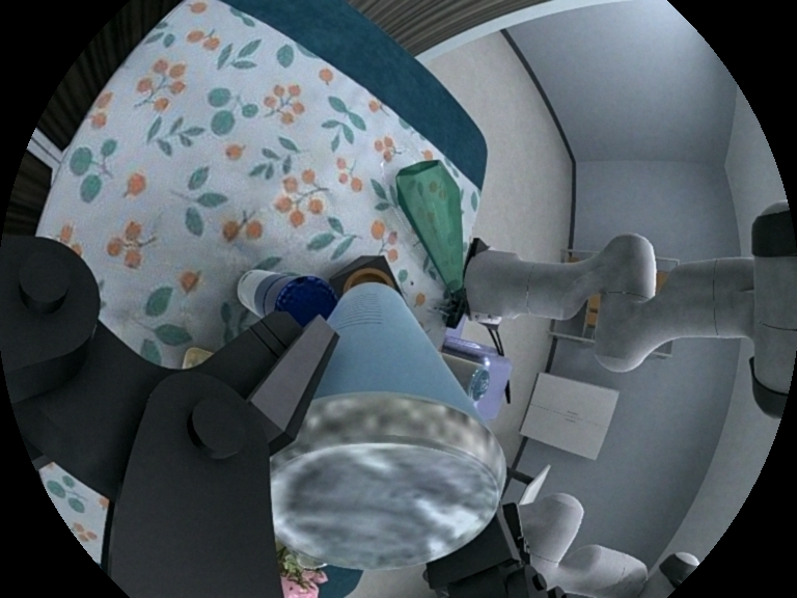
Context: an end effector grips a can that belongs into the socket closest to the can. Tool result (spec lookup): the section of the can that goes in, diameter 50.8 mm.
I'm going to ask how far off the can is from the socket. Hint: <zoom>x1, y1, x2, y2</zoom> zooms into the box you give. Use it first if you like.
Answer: <zoom>170, 158, 610, 598</zoom>
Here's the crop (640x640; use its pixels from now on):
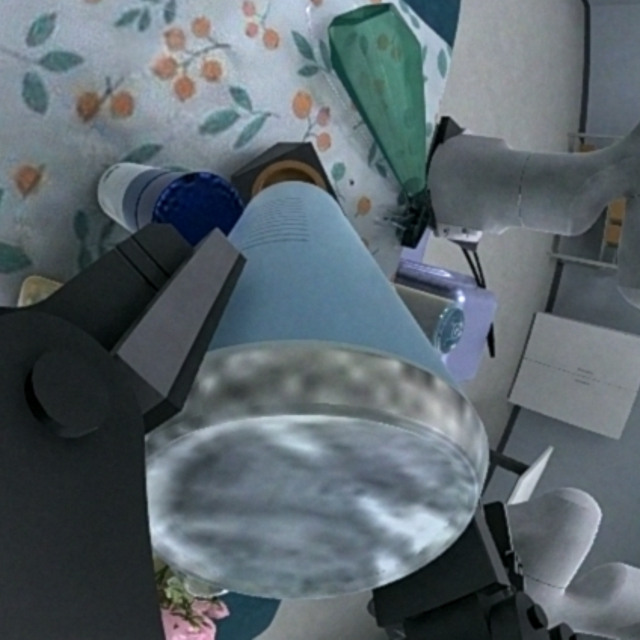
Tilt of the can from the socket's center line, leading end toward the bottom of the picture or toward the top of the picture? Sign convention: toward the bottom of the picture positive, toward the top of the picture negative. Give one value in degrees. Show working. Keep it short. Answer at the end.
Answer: Leading end at [293, 235]
50 mm back along its center line: [293, 273]
If it were straight, that would be at [296, 263]
The difference has a component of 9.6 px toward the bottom of the picture
At about 2.77 px/mm, that's 9.6 / 2.77 = 3.5 mm
Its tail end leans asin(3.5 / 50) = 4° that way, so its leading end points toward the top of the picture
Answer: -4
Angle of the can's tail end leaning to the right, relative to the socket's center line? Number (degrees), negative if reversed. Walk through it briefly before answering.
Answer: Leading end at [293, 235]
50 mm back along its center line: [293, 273]
If it were straight, that would be at [296, 263]
The difference has a component of 2.6 px to the left
At about 2.89 px/mm, that's 2.6 / 2.89 = 0.9 mm
Its tail end leans asin(0.9 / 50) = 1° that way, so its leading end points to the right
Answer: -1
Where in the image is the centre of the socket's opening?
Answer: [289, 198]
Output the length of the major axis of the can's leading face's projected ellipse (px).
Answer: 108
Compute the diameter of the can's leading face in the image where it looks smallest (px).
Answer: 104
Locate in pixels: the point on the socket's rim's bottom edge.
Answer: [290, 229]
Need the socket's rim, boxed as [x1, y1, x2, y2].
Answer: [258, 167, 320, 229]
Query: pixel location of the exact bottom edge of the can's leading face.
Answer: [294, 285]
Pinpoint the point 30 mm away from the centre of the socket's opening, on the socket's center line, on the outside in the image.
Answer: [289, 203]
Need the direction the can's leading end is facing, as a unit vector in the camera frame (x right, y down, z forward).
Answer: [-0.10, -0.19, 0.98]
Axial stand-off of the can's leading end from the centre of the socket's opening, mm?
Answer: Can't tell exactly when looking along the axis: probably 136 to 171 mm. A look from the side would help.
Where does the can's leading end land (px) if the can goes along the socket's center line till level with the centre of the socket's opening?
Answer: [290, 199]
